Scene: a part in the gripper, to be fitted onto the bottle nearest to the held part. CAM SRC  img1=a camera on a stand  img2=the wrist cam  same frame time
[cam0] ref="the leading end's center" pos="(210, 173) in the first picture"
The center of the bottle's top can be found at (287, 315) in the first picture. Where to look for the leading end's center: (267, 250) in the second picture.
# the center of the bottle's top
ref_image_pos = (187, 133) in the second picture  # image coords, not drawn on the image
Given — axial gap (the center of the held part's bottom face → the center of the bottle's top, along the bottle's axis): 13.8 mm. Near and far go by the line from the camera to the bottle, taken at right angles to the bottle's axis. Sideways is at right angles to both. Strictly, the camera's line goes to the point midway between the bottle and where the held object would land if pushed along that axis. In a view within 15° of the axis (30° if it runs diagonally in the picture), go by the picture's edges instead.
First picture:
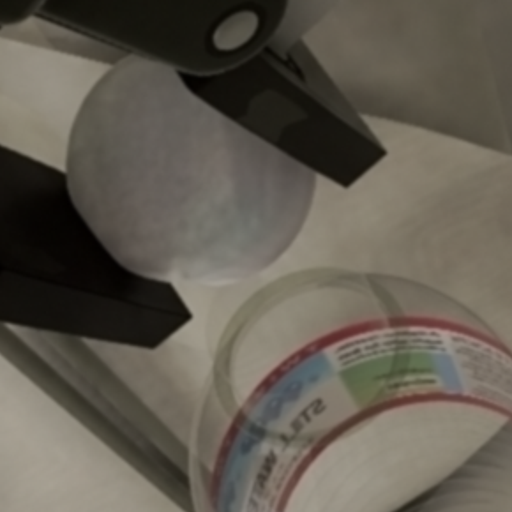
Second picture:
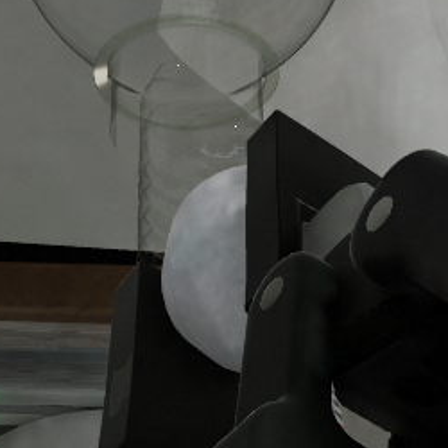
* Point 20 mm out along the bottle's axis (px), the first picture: (234, 227)
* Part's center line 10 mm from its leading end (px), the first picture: (174, 161)
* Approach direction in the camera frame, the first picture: [0.19, 0.49, 0.85]
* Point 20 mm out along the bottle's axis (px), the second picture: (187, 253)
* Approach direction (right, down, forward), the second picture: [-0.03, -0.73, 0.68]
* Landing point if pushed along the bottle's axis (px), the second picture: (263, 170)
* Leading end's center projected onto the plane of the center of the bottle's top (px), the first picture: (247, 234)
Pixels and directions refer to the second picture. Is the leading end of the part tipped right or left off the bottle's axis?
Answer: Right
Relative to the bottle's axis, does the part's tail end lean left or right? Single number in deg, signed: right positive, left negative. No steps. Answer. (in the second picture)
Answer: -6.9
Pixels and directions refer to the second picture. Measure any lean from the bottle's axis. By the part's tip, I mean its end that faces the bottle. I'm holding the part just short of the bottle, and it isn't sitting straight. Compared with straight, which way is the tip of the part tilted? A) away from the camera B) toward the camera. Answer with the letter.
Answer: A
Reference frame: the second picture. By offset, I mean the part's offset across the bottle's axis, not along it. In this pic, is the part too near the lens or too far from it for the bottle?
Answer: Too far
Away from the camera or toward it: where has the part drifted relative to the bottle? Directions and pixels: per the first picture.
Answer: Away from it
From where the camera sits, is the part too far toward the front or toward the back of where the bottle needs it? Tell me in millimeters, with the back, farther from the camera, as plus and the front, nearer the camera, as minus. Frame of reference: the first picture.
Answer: +15 mm
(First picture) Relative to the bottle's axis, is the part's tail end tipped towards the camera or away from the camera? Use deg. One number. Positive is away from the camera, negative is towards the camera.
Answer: -24.3
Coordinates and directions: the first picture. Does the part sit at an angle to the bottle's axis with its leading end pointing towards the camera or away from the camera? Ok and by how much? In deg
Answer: Away, 24.3°
